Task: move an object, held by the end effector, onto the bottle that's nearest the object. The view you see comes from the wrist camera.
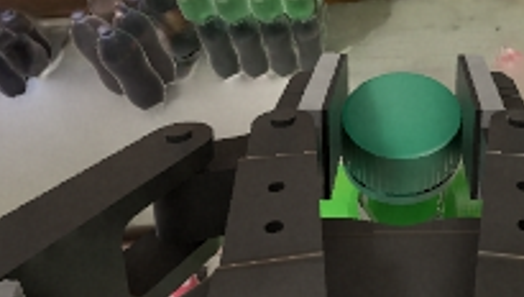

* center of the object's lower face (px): (401, 153)
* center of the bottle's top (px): (403, 188)
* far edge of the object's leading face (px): (402, 111)
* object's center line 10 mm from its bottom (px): (401, 127)
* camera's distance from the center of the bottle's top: 16.5 cm
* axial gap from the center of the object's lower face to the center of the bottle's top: 14.4 mm
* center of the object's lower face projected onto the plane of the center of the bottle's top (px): (401, 176)
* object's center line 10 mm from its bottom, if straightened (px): (401, 136)
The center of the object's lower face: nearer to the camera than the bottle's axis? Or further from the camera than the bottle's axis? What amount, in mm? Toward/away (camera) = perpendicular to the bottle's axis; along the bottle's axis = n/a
3.7 mm further
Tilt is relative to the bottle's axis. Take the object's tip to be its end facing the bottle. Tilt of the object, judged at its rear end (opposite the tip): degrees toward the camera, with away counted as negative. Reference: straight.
-16°
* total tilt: 16 deg
